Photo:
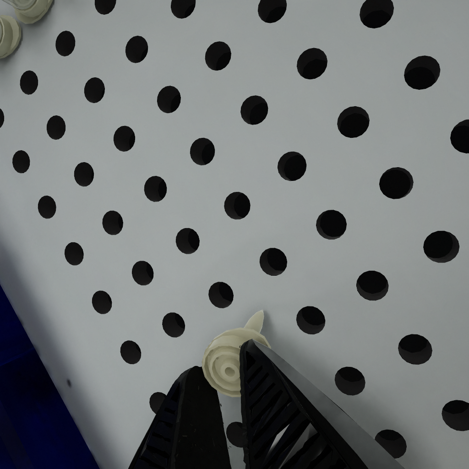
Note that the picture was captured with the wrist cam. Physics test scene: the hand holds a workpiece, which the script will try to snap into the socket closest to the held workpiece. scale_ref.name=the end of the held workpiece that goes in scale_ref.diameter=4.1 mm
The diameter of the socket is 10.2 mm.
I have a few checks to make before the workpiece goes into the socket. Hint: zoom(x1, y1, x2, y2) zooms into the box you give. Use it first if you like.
zoom(150, 210, 360, 420)
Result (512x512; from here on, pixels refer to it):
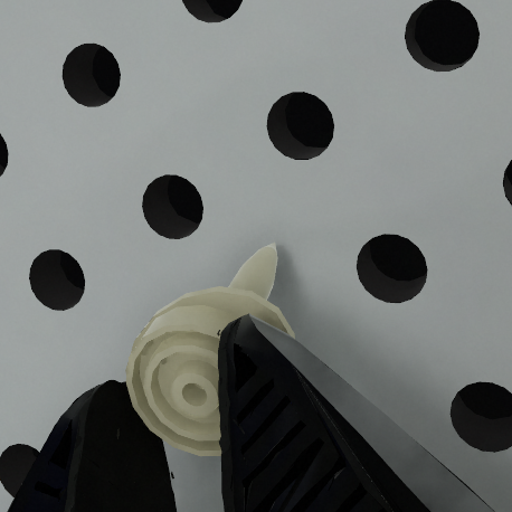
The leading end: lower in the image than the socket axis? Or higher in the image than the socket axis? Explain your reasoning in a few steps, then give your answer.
Leading end at (275, 242), socket at (300, 126)
Gap along the axis ≈ 2.9 mm
Pushed straight in, it lands at (280, 237)
Its miss has a component of 112.4 px toward the bottom of the picture
Scale that way ≈ 6.62 px/mm
Offset = 112.4 / 6.62 = 17.0 mm
Answer: lower
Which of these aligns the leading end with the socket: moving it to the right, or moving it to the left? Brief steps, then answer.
Leading end at (275, 242), socket at (300, 126)
Gap along the axis ≈ 2.9 mm
Pushed straight in, it lands at (280, 237)
Its miss has a component of 19.2 px to the left
Scale that way ≈ 6.54 px/mm
Offset = 19.2 / 6.54 = 2.9 mm
Answer: right
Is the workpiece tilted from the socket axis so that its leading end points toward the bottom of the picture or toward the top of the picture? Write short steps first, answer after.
Leading end at (275, 242)
30 mm back along its center line: (216, 352)
If it were straight, that would be at (209, 306)
The difference has a component of 47.6 px toward the bottom of the picture
At about 8.18 px/mm, that's 47.6 / 8.18 = 5.8 mm
Its back end leans asin(5.8 / 30) = 11° that way, so its leading end points toward the top of the picture
Answer: up
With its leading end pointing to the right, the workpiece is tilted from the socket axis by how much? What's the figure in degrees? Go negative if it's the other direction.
-1
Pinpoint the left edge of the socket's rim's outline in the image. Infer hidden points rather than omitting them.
(266, 124)
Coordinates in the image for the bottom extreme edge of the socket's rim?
(299, 160)
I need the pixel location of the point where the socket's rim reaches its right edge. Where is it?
(334, 127)
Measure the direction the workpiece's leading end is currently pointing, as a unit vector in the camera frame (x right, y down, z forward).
[0.30, -0.27, 0.92]
